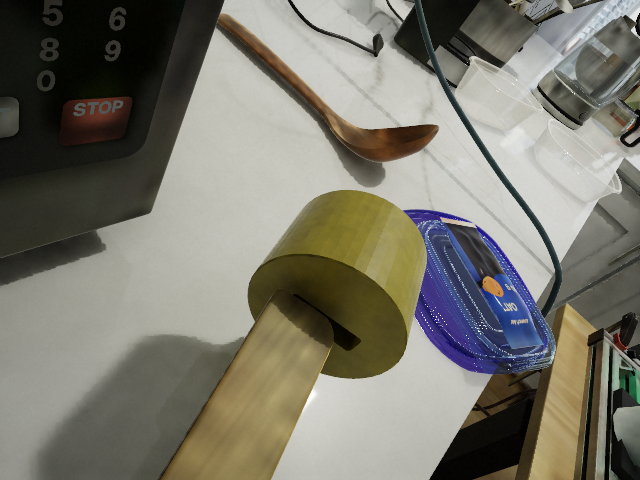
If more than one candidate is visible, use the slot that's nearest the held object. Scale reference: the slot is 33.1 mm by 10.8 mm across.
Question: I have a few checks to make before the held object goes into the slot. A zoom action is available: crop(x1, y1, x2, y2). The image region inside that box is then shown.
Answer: crop(80, 90, 470, 480)
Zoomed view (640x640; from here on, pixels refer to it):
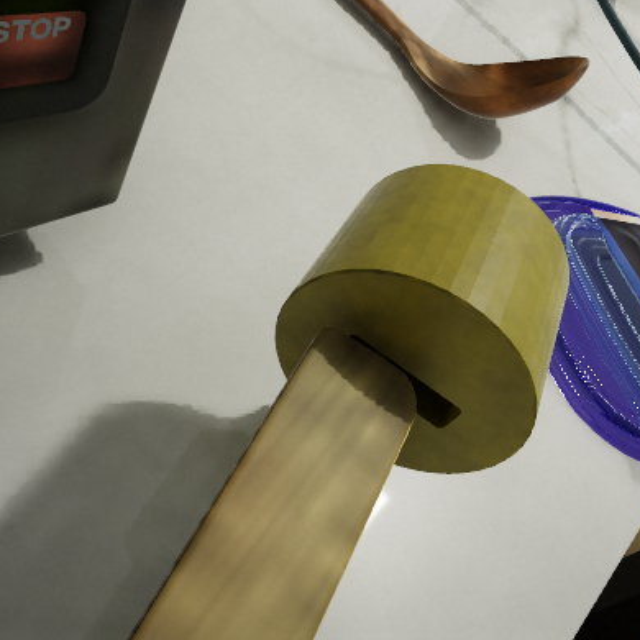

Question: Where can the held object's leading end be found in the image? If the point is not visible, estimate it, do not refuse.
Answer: x=375, y=359

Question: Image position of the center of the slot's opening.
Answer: x=397, y=382

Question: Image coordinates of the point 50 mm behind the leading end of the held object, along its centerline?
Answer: x=271, y=541

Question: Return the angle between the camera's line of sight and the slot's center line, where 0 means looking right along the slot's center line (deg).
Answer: 51 degrees

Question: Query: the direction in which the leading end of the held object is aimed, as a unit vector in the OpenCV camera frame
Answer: [0.34, -0.51, 0.79]

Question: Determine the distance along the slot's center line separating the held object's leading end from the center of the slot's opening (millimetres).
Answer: 2.7 mm

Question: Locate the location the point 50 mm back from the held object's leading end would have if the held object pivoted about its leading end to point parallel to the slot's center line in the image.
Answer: x=273, y=550

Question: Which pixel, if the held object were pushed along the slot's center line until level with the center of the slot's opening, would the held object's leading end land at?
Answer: x=379, y=352

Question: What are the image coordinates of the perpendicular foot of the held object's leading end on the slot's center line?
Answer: x=393, y=390

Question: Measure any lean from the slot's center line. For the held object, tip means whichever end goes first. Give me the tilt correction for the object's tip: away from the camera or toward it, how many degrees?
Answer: Toward the camera, 3°

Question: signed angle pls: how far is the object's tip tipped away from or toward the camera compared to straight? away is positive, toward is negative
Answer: +3°

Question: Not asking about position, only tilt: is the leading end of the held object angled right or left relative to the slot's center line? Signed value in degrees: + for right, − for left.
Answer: 1

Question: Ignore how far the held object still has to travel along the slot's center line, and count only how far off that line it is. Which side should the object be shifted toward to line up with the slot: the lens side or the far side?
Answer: the far side

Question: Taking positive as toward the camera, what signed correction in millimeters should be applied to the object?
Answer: -6.8 mm

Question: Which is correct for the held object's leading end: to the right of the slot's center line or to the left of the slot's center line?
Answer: Left

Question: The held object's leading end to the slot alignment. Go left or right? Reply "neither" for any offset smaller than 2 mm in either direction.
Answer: Right

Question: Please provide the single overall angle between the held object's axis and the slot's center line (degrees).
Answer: 3 degrees
